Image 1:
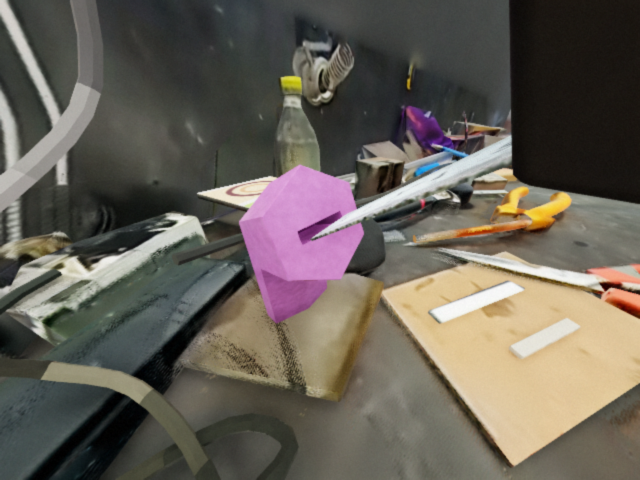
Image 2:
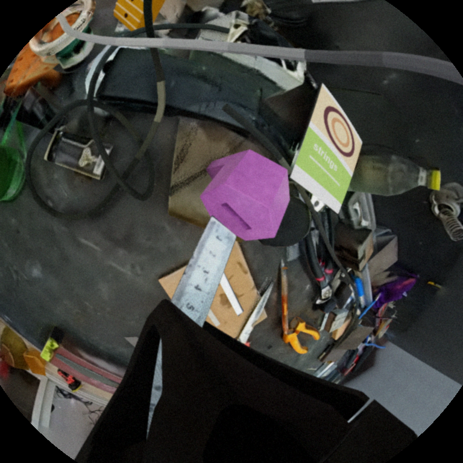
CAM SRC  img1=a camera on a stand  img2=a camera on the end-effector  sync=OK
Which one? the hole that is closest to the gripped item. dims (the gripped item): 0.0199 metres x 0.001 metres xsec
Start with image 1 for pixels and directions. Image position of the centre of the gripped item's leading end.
[329, 227]

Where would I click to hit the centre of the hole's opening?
[322, 226]

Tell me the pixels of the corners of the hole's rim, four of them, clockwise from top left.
[296, 231], [340, 210], [344, 222], [302, 245]

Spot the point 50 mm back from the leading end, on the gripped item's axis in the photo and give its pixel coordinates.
[503, 150]

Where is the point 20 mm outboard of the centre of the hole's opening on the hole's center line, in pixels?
[355, 225]

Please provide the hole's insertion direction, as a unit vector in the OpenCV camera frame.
[-0.57, -0.02, 0.82]

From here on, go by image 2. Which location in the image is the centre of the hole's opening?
[236, 217]

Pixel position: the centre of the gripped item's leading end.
[224, 225]

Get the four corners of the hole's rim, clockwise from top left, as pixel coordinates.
[220, 204], [226, 202], [252, 229], [246, 230]

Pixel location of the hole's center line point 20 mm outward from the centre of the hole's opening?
[221, 242]

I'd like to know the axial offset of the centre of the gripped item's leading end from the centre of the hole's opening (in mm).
10.9 mm

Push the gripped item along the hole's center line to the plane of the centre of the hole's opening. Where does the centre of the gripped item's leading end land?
[233, 211]

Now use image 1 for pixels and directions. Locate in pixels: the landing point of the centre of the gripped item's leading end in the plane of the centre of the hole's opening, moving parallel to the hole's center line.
[313, 228]

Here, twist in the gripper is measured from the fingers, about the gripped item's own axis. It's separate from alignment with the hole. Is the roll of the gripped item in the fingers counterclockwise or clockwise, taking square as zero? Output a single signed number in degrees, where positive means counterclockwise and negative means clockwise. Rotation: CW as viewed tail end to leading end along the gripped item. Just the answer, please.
7

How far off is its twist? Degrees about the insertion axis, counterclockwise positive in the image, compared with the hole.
+6

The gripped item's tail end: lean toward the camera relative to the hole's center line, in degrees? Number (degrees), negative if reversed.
4

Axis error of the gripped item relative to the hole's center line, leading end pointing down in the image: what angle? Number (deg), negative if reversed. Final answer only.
12

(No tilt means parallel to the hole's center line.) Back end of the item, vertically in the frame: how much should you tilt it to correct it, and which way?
12°, down

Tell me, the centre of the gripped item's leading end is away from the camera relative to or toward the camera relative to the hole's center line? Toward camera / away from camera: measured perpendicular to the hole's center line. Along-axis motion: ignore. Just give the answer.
toward

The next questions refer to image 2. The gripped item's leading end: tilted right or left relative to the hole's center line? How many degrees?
left, 6 degrees

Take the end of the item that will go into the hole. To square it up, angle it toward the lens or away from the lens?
Toward the lens
